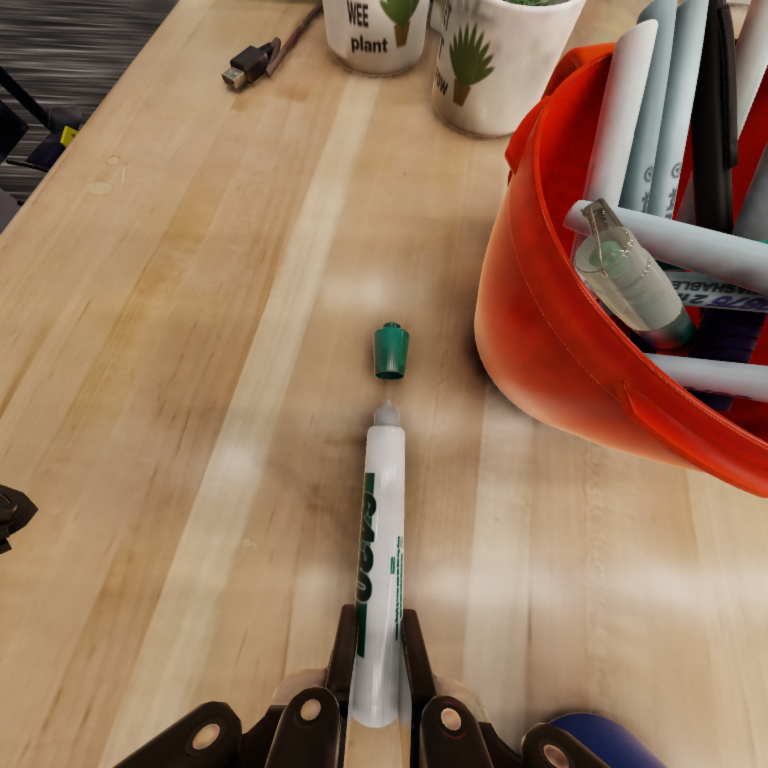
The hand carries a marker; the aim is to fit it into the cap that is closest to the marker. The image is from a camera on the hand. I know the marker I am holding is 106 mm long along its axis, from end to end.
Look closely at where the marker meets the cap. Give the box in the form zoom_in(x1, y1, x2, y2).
zoom_in(330, 340, 520, 530)
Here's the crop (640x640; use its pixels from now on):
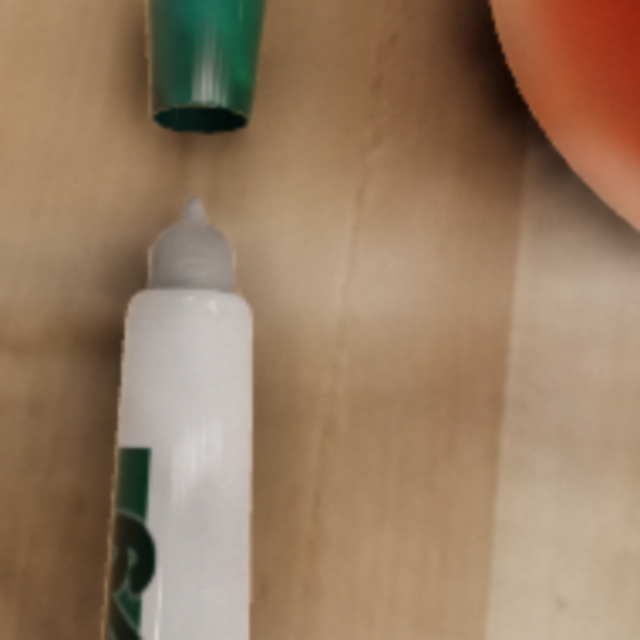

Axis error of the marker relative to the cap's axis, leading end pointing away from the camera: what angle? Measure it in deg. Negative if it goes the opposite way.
7

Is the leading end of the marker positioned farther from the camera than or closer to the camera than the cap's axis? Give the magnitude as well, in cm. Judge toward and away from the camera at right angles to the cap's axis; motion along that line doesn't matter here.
0.00 cm

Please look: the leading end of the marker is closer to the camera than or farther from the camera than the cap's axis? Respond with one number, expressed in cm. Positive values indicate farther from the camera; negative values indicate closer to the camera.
0.00

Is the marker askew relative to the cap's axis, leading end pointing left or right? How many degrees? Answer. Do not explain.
0°
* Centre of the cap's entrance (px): [200, 120]
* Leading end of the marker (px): [194, 196]
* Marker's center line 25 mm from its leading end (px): [186, 374]
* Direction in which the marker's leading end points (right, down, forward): [0.05, -0.93, 0.36]
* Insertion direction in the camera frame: [0.05, -0.97, 0.25]
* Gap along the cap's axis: 1.16 cm
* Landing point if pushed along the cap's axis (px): [198, 120]
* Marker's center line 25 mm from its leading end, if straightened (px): [186, 374]
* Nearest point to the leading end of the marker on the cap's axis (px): [197, 196]
